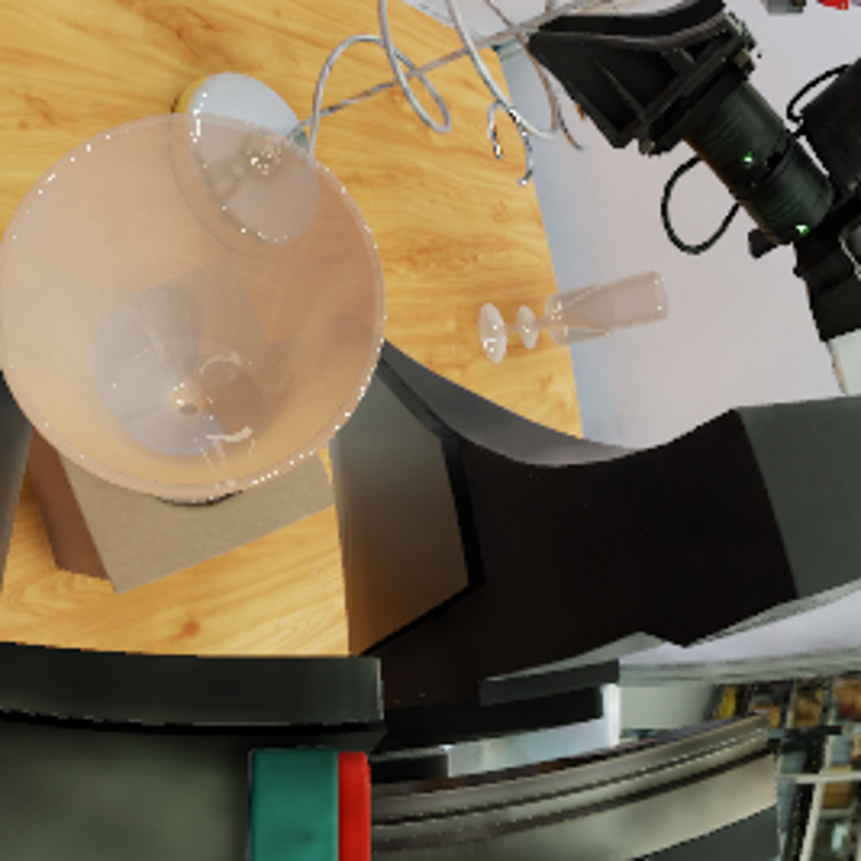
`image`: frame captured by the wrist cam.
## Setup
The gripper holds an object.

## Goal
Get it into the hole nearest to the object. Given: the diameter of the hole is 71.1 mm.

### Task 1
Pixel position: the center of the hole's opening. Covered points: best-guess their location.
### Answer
(192, 429)
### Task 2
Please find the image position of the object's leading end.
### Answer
(188, 418)
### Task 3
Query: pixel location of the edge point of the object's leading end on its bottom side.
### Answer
(188, 502)
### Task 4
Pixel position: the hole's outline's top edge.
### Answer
(192, 352)
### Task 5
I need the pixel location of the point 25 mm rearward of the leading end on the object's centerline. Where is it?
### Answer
(188, 413)
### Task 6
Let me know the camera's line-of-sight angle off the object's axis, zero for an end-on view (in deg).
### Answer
5°
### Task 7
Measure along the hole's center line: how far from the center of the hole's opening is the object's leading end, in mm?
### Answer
Hard to tell from nearly end-on: about 14 to 48 mm. A look from the side would settle it.
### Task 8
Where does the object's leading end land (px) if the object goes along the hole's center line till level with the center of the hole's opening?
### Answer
(187, 423)
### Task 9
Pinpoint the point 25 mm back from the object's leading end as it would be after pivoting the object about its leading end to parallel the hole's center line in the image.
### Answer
(188, 413)
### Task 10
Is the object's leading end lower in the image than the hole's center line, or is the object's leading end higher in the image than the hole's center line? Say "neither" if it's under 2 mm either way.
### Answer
higher
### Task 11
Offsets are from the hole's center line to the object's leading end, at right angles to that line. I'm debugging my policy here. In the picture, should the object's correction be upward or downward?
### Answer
Downward
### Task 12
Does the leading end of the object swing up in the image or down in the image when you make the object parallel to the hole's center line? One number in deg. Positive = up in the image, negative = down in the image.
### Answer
0
